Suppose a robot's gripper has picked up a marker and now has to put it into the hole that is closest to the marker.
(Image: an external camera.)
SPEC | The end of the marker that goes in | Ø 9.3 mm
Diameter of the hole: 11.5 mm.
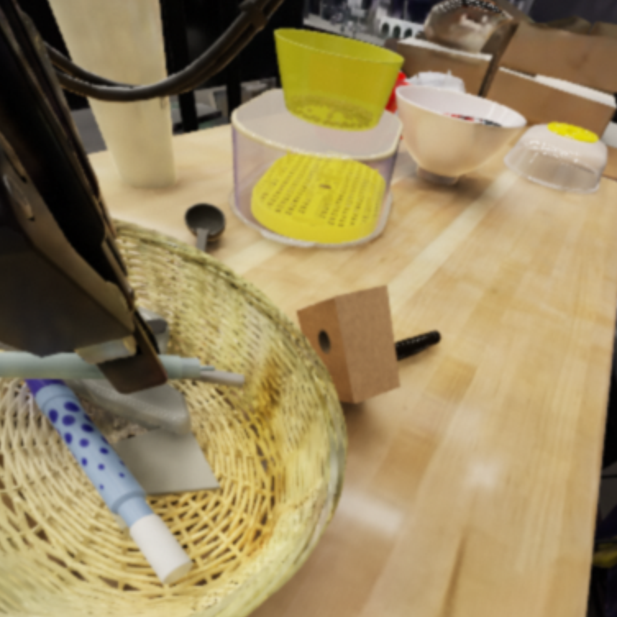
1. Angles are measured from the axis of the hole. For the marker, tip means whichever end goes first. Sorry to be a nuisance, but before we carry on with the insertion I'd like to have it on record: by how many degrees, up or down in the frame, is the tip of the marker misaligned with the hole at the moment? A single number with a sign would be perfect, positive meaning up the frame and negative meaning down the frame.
-16°
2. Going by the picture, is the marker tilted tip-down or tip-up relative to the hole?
tip-down
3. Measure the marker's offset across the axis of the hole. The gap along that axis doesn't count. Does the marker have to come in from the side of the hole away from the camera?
Yes
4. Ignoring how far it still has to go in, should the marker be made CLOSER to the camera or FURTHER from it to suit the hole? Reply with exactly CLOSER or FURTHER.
CLOSER
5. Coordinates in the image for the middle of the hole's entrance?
[324, 341]
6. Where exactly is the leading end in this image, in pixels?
[215, 368]
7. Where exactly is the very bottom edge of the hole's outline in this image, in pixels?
[326, 352]
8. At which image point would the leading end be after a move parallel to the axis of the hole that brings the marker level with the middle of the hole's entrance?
[315, 340]
